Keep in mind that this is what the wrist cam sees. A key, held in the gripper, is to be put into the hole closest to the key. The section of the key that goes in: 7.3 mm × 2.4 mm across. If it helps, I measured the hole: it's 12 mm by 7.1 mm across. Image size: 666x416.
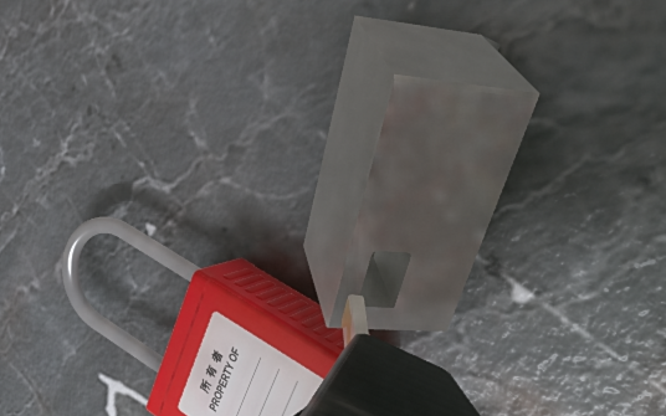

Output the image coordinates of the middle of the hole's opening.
[383, 280]
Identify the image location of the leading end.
[351, 305]
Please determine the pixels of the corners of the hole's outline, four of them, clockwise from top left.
[372, 250], [412, 252], [394, 308], [356, 306]
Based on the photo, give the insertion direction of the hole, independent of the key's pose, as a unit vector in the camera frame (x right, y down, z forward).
[-0.19, -0.61, 0.77]
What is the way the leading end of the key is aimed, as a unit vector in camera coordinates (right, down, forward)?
[-0.04, -0.63, 0.78]
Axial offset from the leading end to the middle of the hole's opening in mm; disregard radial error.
3 mm
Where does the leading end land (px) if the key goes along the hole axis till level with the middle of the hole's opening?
[348, 295]
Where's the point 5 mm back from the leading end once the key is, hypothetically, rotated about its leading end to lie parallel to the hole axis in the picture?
[358, 324]
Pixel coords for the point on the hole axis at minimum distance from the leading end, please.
[387, 290]
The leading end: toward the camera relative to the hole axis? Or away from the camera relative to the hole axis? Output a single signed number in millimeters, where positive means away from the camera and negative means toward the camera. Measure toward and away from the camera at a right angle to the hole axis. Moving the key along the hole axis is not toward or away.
0
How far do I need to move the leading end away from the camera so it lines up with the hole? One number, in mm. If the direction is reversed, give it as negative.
0
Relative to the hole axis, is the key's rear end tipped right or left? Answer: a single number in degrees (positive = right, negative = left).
-8
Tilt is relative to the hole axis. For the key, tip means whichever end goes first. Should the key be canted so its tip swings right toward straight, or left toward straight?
Left
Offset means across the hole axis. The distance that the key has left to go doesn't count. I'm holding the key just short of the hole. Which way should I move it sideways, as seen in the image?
Right.
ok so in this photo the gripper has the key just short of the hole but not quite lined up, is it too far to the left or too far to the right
too far to the left
